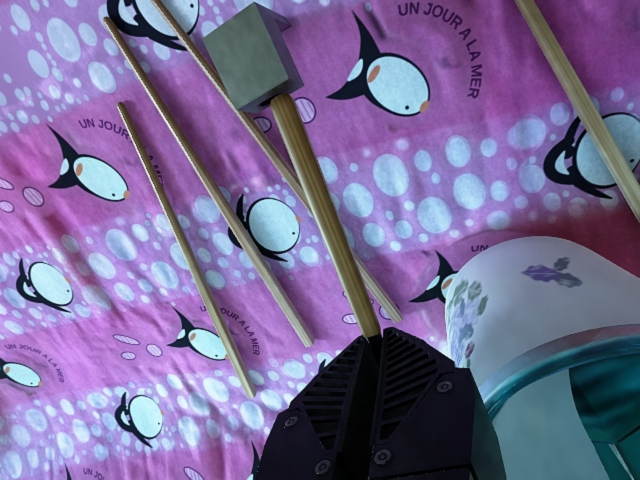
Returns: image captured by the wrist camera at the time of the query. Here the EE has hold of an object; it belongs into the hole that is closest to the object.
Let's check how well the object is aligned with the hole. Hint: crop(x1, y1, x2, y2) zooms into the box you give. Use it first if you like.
crop(210, 30, 340, 160)
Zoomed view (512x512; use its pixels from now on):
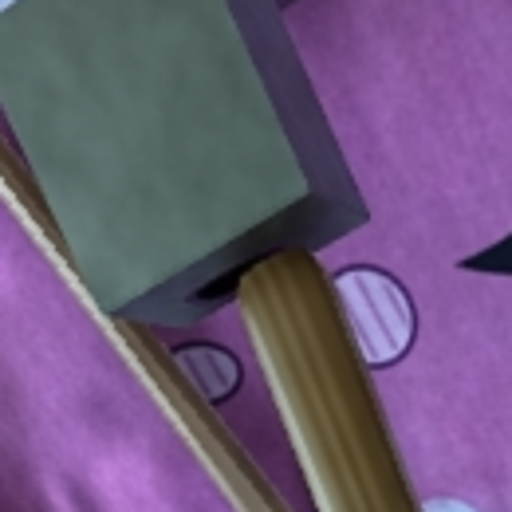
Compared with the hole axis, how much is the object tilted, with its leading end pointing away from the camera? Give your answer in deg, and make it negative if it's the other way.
8
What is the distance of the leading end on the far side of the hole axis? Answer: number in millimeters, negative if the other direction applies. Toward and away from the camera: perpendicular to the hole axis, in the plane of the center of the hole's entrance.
-5.0
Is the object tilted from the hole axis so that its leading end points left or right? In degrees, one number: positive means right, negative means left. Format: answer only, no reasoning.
3
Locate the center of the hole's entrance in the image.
(244, 274)
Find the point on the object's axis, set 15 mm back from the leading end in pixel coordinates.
(326, 394)
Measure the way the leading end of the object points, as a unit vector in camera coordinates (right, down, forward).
[-0.37, -0.93, 0.00]
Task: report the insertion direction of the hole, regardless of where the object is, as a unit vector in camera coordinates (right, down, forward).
[-0.42, -0.90, -0.13]
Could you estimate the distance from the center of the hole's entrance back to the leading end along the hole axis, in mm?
1.7
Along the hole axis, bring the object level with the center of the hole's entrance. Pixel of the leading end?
(267, 248)
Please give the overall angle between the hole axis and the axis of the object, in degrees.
8
